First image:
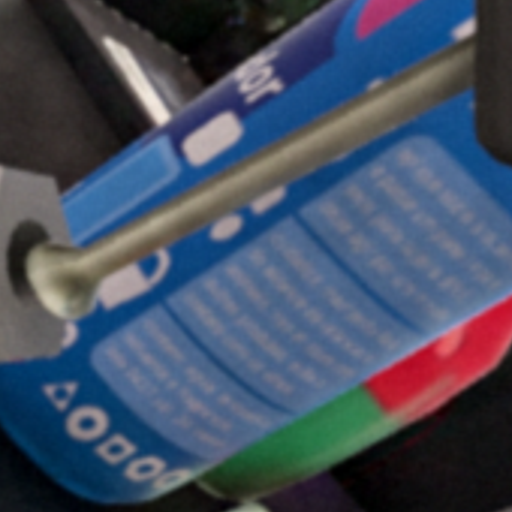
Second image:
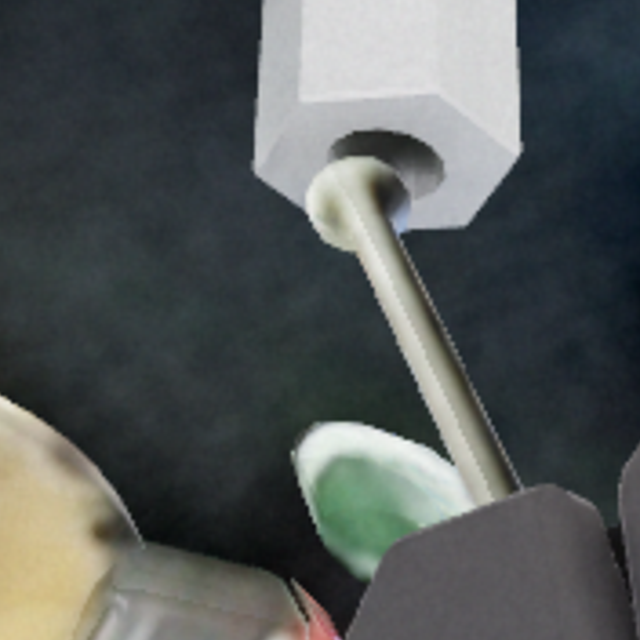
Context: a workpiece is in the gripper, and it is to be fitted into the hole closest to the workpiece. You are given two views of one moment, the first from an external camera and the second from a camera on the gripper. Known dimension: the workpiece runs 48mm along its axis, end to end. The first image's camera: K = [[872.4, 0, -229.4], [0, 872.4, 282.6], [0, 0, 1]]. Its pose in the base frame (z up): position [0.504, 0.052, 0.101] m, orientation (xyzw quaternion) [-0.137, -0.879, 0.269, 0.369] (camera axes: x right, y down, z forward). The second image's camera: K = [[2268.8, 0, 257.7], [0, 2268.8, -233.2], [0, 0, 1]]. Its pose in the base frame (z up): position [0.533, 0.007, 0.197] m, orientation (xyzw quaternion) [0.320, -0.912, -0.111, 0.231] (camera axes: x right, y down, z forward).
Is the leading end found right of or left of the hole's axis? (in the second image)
left
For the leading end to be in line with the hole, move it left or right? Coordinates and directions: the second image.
right
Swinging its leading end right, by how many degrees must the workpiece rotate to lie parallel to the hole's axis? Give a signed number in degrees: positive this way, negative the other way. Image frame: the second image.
+16
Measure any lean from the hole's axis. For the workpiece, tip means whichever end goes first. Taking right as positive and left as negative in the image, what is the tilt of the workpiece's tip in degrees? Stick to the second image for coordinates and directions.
-16°
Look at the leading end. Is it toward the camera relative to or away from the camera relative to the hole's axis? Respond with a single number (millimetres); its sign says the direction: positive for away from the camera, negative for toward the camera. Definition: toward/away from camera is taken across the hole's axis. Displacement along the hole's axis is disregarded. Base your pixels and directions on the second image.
+0.4
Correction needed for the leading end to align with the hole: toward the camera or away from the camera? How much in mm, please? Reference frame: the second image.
toward, 0.4 mm
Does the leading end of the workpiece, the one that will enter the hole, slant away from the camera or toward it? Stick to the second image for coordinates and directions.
away
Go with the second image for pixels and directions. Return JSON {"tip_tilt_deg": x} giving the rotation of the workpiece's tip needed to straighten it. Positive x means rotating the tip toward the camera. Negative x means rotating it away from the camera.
{"tip_tilt_deg": 18}
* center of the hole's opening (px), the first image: (32, 264)
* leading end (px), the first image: (53, 284)
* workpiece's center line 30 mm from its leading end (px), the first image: (444, 79)
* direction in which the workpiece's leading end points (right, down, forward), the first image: [-0.62, 0.44, 0.65]
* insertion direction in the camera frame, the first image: [-0.72, 0.04, 0.69]
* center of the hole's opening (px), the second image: (385, 166)
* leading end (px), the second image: (356, 197)
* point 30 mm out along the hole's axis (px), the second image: (380, 569)
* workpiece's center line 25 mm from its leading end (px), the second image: (463, 448)
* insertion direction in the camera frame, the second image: [0.05, -0.71, 0.70]
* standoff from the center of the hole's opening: 2.4 mm
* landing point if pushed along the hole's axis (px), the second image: (356, 169)
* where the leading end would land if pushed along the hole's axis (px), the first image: (28, 285)
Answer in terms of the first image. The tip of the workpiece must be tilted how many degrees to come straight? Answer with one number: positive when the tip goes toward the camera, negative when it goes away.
+2°
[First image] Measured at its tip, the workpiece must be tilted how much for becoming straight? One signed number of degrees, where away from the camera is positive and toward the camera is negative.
-2°
